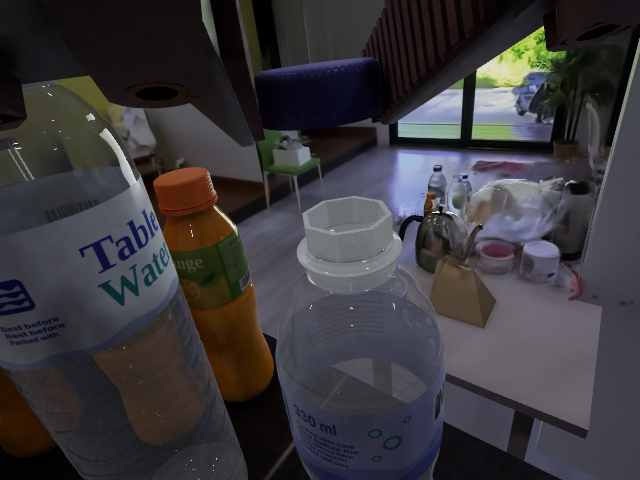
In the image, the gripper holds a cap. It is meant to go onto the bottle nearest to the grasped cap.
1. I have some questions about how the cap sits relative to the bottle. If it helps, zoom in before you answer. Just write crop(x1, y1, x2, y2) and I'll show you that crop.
crop(160, 40, 420, 300)
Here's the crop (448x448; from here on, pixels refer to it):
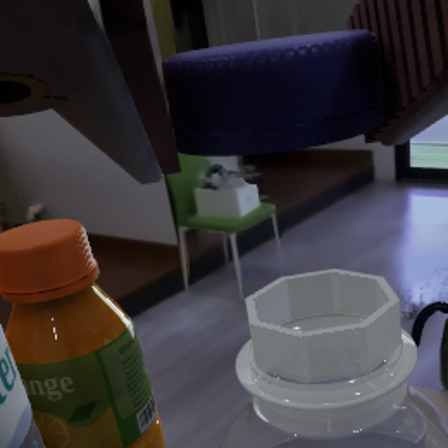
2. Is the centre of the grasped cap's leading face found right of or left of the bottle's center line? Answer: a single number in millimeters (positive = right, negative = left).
-4
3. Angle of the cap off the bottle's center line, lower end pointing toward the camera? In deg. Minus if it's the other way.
1
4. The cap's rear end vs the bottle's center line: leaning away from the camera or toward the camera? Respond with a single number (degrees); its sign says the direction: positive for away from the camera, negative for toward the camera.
1
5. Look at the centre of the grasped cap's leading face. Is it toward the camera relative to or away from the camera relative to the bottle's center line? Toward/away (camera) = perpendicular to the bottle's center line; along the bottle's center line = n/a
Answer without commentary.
away
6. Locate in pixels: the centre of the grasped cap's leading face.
(277, 131)
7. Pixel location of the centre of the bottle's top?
(319, 299)
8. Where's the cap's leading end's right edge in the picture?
(382, 118)
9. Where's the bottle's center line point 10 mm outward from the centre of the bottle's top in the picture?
(314, 241)
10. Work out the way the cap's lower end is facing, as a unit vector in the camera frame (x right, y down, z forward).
[0.12, 0.88, 0.46]
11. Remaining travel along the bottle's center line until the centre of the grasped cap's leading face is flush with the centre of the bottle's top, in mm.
27 mm
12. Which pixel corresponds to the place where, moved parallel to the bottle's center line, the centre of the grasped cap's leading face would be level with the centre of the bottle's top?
(296, 296)
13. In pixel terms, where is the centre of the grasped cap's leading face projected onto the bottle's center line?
(303, 131)
